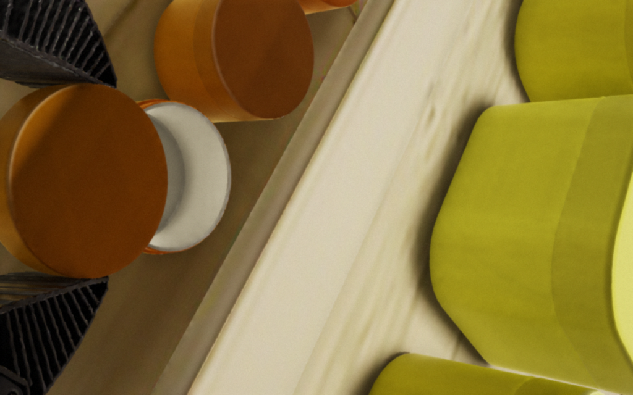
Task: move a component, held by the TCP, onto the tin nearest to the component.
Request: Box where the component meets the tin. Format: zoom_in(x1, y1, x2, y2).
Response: zoom_in(0, 0, 390, 390)
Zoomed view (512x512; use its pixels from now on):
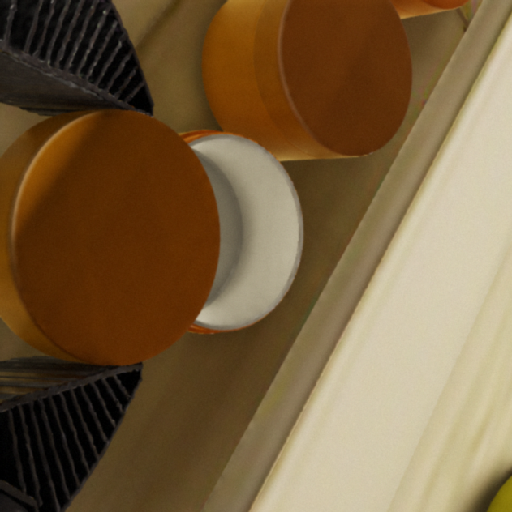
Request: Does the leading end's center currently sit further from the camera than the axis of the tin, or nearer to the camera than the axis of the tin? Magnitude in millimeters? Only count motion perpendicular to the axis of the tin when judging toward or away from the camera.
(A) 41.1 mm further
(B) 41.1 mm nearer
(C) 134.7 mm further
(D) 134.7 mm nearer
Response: B
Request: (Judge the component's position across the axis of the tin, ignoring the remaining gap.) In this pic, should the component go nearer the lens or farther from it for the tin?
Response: Farther
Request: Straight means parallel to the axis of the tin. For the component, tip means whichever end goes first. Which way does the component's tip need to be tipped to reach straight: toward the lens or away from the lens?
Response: Away from the lens, by 8°.
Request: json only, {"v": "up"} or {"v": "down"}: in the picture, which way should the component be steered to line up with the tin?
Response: {"v": "up"}
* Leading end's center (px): (94, 237)
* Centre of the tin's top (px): (230, 232)
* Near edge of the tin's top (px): (141, 230)
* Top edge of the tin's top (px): (231, 131)
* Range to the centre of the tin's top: 22.4 cm
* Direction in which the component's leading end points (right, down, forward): [-0.85, -0.03, 0.53]
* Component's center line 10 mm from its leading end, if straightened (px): (120, 237)
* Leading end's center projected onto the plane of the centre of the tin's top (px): (75, 236)
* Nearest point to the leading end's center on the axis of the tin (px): (249, 232)
